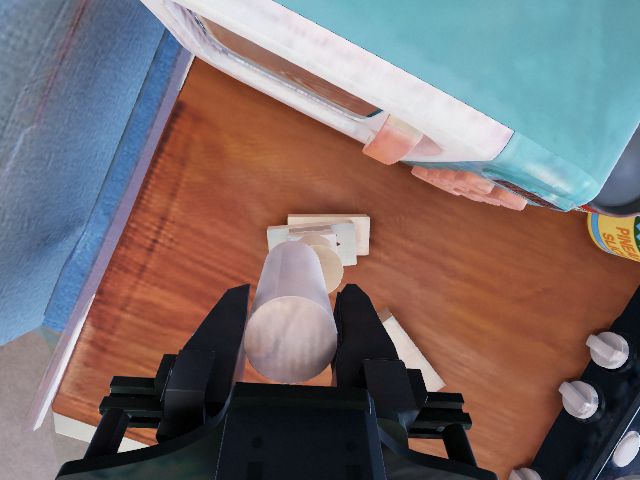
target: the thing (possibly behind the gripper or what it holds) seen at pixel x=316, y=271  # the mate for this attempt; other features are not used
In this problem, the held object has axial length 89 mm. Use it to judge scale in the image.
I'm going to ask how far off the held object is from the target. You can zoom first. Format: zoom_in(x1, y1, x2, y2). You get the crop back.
zoom_in(240, 220, 410, 390)
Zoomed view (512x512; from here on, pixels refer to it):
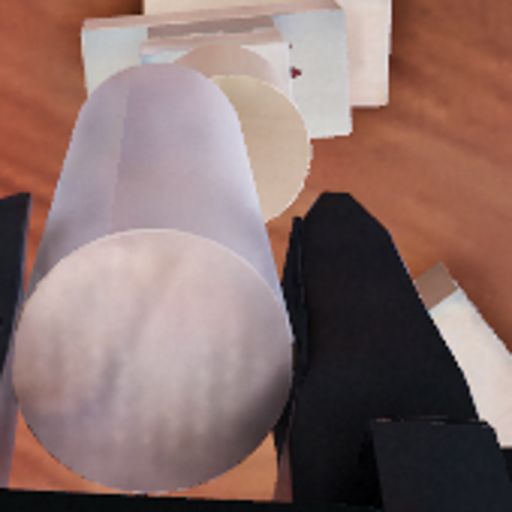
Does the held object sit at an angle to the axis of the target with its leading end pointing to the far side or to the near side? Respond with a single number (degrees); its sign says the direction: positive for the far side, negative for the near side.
1
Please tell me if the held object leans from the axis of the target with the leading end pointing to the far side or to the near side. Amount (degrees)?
1° to the far side
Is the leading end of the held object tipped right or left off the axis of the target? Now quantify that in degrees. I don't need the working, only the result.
1° right
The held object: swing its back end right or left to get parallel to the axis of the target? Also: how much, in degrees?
1° right
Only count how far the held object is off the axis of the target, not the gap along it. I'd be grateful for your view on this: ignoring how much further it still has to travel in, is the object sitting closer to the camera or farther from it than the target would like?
closer
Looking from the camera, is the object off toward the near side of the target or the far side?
Near side
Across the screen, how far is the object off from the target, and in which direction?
12.7 mm to the left
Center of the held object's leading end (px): (157, 143)
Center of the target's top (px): (230, 154)
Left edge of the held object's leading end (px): (74, 156)
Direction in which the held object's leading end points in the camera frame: [-0.06, -0.19, 0.98]
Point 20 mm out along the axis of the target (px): (239, 188)
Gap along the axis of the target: 3.5 mm
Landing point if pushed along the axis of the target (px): (157, 138)
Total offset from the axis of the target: 13.6 mm
